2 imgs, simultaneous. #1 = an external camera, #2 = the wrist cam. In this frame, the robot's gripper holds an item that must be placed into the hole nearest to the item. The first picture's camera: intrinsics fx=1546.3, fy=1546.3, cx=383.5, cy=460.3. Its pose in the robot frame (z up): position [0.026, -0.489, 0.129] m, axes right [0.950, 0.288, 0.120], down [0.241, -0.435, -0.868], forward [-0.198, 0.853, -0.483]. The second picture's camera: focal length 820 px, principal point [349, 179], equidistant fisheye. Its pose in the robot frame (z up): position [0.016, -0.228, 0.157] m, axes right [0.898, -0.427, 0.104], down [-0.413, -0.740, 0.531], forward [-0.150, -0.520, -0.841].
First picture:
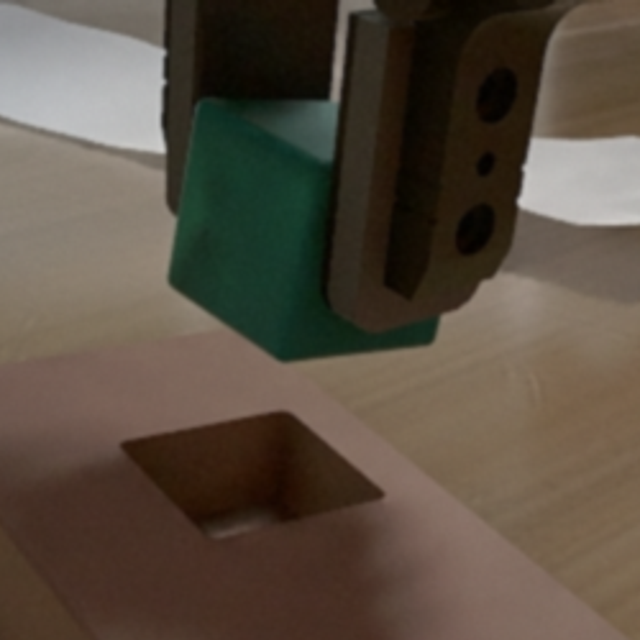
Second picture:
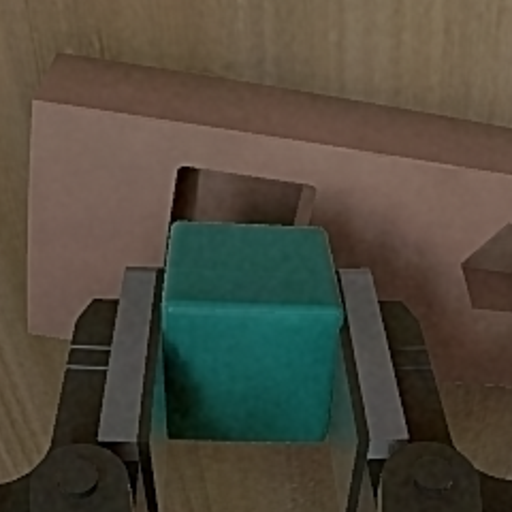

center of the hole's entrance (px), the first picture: [251, 469]
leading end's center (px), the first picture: [299, 317]
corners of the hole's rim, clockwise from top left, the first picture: [115, 442], [287, 409], [390, 496], [209, 540]
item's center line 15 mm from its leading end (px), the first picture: [322, 210]
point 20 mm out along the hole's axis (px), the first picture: [263, 338]
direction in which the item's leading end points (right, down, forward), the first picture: [-0.21, 0.88, 0.42]
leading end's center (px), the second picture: [245, 288]
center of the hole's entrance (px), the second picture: [236, 233]
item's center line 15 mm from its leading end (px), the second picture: [247, 339]
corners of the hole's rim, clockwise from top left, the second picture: [177, 164], [318, 185], [290, 295], [161, 278]
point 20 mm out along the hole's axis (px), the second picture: [236, 298]
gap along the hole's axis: 22.7 mm
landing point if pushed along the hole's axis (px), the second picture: [245, 215]
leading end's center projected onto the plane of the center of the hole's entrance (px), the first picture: [284, 466]
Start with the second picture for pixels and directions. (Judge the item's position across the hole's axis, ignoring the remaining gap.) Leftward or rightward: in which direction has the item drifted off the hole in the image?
Rightward
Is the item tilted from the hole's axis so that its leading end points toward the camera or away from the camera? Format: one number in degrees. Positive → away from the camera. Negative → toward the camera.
7
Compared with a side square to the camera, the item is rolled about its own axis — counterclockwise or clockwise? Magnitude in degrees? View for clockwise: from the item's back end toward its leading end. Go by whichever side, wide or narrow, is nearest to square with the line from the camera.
5° clockwise
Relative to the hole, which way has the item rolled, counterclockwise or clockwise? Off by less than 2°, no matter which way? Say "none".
counterclockwise
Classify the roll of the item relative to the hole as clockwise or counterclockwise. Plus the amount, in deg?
6° counterclockwise
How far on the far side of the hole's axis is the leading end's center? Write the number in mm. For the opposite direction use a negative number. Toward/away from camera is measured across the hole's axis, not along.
-4.6
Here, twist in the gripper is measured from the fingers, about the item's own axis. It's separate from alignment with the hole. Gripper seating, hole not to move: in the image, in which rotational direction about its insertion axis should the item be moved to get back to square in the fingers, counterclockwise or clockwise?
Counterclockwise
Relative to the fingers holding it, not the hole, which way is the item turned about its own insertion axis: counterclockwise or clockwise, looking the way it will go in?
Clockwise
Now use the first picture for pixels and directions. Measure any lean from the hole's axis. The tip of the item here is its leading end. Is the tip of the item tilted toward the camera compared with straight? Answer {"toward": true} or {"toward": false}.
{"toward": true}
